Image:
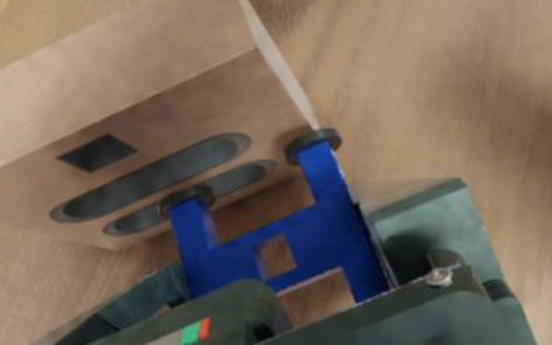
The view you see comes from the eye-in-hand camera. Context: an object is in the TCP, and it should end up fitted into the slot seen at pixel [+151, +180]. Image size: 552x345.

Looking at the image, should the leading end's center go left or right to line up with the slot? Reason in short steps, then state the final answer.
Leading end at [247, 170], slot at [151, 180]
Gap along the axis ≈ 15.7 mm
Pushed straight in, it lands at [235, 134]
Its miss has a component of 93.5 px right
Scale that way ≈ 2.56 px/mm
Offset = 93.5 / 2.56 = 36.5 mm
=> left

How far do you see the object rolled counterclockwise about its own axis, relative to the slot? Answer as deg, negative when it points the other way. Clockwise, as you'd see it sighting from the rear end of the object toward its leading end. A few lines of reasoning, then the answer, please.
Across its leading end, its midline runs from [159, 209] to [338, 130]
Matched to the slot, that would run from [160, 209] to [338, 130]
So it's rolled about 1° clockwise
=> -1

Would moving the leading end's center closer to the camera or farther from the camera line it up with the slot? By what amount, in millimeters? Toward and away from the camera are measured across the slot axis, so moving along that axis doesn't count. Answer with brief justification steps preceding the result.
Leading end at [247, 170], slot at [151, 180]
Gap along the axis ≈ 15.7 mm
Pushed straight in, it lands at [235, 134]
Its miss has a component of 20.0 px closer to the camera
Scale that way ≈ 1.01 px/mm
Offset = 20.0 / 1.01 = 19.8 mm
=> 19.8 mm farther

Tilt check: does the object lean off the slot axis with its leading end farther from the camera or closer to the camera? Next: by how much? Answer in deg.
1° closer
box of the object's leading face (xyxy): [156, 127, 337, 209]
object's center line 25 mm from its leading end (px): [269, 233]
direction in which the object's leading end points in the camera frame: [-0.33, -0.84, 0.43]
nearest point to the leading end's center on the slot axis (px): [159, 216]
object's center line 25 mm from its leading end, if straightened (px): [268, 234]
